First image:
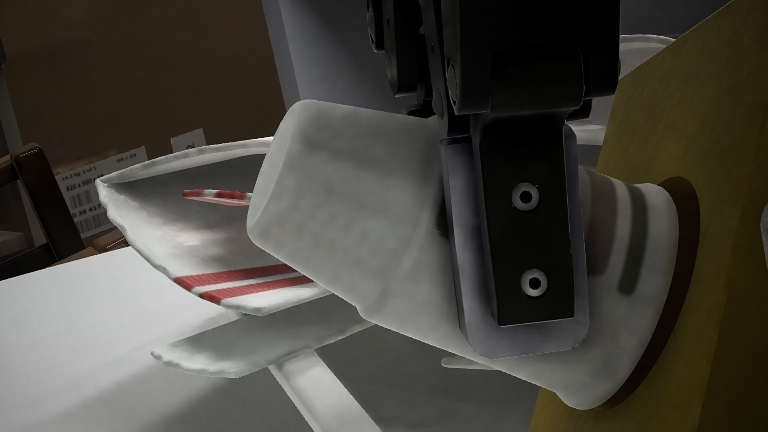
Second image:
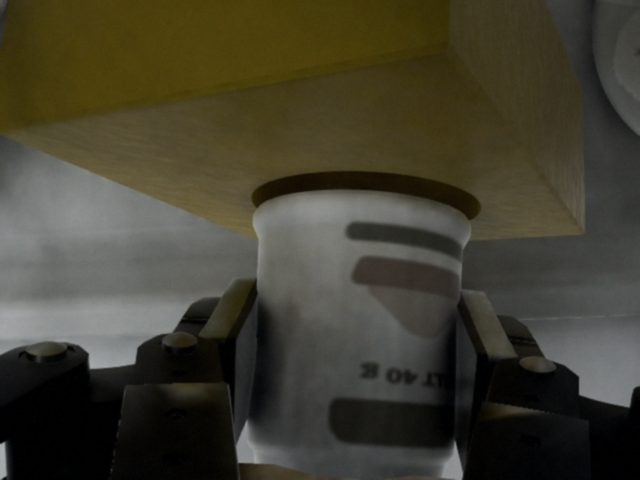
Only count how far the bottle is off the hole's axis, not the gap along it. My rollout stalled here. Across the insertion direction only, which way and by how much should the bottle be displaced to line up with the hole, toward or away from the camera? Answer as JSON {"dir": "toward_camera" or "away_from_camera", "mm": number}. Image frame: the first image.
{"dir": "toward_camera", "mm": 0.9}
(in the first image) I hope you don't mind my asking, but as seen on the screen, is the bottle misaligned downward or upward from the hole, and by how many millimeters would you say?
Downward, 2.1 mm
